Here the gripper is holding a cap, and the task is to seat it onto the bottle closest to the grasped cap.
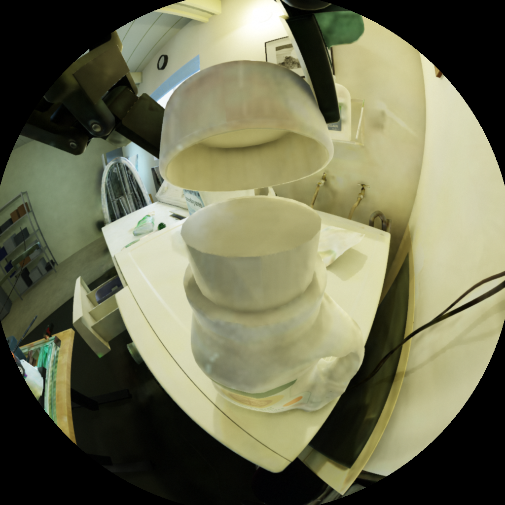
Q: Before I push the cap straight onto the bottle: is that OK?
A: No. Tilt the cap's upper end 2.3 deg right and 28.5 deg to the near side, pivoting on its bottom. Then push it straight on.

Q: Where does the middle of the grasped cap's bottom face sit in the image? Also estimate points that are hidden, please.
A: x=248, y=171

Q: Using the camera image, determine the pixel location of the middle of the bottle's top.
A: x=250, y=215

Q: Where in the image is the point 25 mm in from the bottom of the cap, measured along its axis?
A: x=241, y=117

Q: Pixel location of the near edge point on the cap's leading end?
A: x=241, y=124

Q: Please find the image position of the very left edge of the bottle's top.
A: x=183, y=222

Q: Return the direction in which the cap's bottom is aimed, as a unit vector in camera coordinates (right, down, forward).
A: [0.11, 0.99, 0.11]

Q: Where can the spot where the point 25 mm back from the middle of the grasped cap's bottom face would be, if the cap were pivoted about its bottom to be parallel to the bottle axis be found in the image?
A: x=242, y=104

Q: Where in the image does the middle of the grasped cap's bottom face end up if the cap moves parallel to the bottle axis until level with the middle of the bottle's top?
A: x=251, y=215

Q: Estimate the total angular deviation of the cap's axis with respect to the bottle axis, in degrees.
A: 28.6 deg
